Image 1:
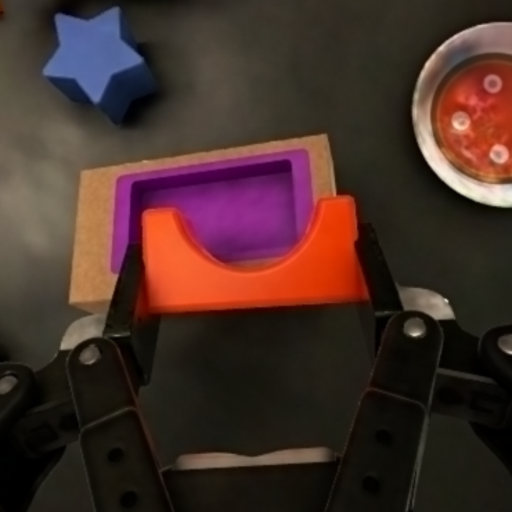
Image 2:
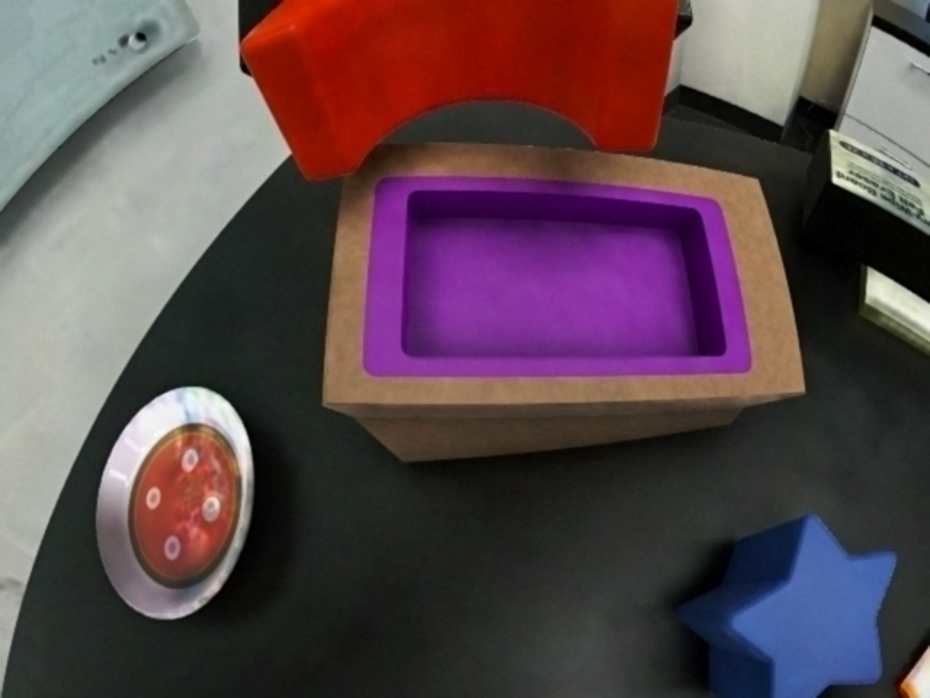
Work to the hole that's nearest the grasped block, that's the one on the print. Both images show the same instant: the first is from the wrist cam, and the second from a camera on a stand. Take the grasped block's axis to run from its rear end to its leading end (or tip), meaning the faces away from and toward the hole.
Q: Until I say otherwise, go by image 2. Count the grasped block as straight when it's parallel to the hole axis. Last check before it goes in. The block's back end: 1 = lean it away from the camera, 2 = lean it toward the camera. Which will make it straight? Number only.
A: 2
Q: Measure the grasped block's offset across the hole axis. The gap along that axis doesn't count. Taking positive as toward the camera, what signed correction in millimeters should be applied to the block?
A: +18.3 mm
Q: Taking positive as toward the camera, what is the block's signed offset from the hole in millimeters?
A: -18.3 mm
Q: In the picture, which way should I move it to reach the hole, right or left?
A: right
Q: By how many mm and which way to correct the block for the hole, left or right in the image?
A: 26.5 mm right
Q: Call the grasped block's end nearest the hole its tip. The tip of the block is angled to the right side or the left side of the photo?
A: It is angled to the right side.
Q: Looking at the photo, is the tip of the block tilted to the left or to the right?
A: To the right.
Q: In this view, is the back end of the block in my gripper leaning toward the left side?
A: Yes
